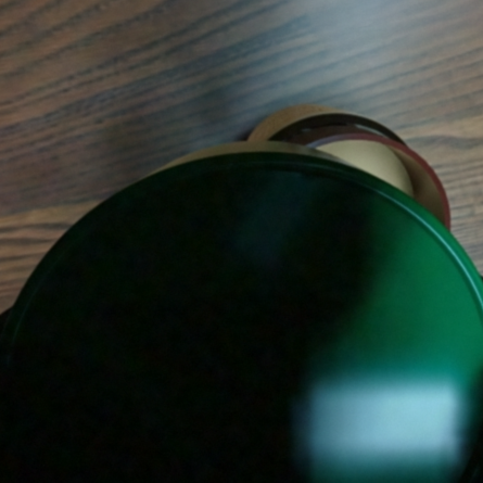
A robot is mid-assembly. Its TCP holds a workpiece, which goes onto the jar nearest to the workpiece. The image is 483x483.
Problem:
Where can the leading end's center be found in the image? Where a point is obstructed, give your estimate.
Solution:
(261,319)
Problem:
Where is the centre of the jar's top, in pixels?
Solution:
(350,238)
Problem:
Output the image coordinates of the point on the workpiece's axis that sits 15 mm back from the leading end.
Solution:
(262,377)
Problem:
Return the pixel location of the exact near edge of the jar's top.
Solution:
(318,138)
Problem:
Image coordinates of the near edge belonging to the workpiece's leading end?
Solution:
(195,151)
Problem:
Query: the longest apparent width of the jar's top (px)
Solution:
213
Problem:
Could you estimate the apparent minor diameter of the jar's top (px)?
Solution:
191
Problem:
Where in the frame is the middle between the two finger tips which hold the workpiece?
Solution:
(259,259)
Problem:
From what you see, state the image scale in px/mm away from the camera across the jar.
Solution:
3.2
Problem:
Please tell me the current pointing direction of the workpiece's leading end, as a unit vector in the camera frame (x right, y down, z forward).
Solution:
[-0.09, -0.12, 0.99]
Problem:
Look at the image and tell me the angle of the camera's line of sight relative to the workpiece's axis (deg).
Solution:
30
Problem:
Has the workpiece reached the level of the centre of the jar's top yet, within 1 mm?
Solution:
no
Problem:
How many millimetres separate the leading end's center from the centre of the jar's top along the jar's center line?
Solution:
32.4 mm
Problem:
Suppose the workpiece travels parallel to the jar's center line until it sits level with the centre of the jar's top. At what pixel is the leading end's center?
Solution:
(257,243)
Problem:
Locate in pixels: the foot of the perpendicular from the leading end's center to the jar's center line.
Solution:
(397,310)
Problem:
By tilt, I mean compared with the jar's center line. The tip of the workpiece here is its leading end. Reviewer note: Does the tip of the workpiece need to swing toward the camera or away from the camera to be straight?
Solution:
The tip needs to swing 7° toward the camera.
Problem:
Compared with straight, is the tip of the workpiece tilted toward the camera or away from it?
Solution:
The tip is tilted 7° away from the camera.
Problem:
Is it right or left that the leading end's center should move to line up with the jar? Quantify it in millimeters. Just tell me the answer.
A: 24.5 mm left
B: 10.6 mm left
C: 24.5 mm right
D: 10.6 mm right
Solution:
C
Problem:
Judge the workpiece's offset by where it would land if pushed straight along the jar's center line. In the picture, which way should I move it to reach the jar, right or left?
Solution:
right
